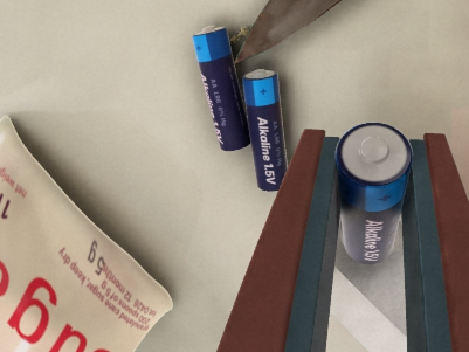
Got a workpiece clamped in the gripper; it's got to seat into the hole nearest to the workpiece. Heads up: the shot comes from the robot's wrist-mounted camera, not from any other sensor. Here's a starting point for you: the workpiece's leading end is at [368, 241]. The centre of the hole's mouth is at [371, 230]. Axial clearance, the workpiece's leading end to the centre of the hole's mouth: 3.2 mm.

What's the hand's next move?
Swing the workpiece's rear end 9 degrees farther from the camera, pivoting on its leading end. Move the workpiece 5 mm farther from the camera. Then guide it straight in.
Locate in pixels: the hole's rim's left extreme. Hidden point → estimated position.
[339, 228]
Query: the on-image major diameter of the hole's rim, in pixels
63 px
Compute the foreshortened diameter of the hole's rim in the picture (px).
55 px
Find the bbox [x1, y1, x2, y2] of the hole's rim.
[339, 203, 402, 259]
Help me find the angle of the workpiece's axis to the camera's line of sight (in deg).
19 degrees
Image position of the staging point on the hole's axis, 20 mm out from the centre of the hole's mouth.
[373, 192]
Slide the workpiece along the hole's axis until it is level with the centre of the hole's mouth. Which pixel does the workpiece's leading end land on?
[368, 246]
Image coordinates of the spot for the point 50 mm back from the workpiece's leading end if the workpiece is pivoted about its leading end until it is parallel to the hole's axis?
[374, 116]
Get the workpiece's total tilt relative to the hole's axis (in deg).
9 degrees
